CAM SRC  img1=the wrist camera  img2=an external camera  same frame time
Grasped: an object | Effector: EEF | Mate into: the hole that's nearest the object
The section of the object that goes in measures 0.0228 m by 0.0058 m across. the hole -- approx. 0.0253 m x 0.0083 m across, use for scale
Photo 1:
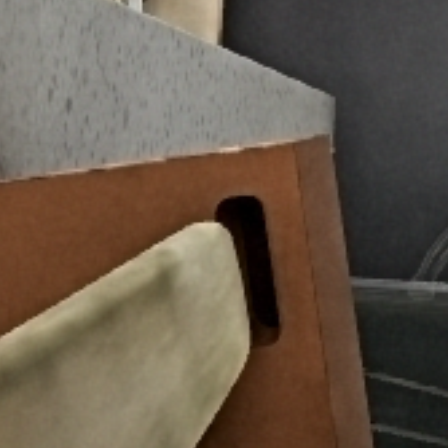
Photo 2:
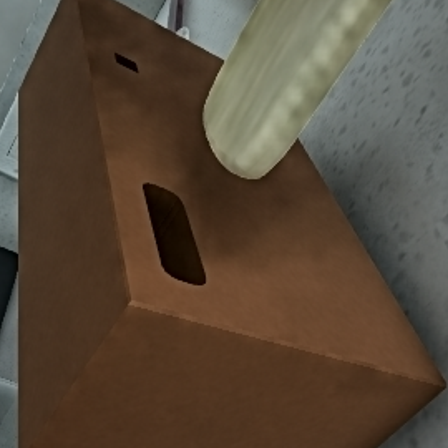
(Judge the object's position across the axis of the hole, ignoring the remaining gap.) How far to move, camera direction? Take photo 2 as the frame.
0.8 mm away from the camera.
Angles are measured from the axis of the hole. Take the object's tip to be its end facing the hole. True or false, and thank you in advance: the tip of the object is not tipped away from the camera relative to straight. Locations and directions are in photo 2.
True
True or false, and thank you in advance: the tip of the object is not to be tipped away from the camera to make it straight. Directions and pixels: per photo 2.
False
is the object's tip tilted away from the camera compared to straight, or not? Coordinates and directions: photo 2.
no
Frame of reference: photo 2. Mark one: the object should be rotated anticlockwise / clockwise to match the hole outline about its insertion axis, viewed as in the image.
clockwise
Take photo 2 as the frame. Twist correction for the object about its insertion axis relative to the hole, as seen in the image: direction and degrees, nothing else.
clockwise 2.0°
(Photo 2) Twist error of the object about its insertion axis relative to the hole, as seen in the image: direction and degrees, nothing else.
counterclockwise 2.0°
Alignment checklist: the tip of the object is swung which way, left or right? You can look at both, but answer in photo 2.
right
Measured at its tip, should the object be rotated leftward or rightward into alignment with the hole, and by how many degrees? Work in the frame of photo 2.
Leftward, 1.7°
